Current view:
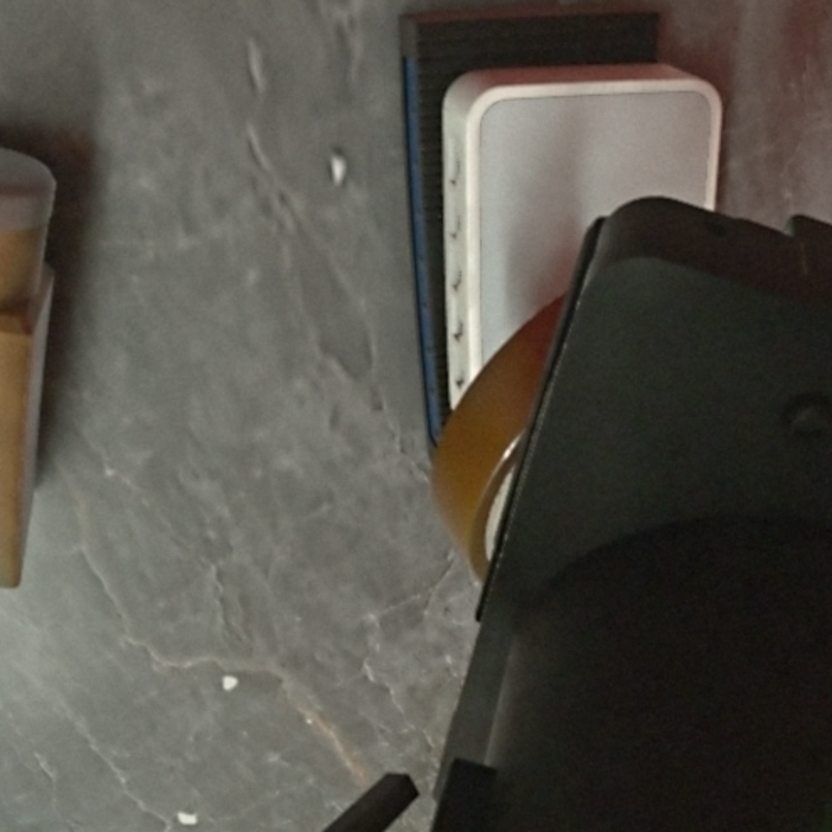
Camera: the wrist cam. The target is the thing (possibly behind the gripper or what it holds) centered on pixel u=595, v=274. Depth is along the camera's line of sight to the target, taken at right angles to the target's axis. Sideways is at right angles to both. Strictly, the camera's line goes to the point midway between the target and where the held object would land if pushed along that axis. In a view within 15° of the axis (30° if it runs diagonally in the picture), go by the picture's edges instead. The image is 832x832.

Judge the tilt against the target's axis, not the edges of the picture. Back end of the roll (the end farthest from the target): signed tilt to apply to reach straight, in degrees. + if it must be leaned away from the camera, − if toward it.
-22°
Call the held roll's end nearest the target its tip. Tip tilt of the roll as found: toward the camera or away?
As found, the tip is tilted 22° toward the camera.
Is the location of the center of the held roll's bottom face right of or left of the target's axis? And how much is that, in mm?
19.0 mm left
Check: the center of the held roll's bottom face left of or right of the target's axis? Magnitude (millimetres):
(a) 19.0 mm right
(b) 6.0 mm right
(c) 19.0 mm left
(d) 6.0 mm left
c
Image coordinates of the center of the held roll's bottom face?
[615, 409]
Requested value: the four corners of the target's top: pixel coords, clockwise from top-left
[465, 86], [727, 77], [698, 421], [472, 465]
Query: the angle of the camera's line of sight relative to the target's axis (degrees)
31
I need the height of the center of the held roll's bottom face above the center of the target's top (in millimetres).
47.7
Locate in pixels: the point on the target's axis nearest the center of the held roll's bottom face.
[680, 350]
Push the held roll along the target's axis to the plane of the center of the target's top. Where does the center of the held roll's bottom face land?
[541, 323]
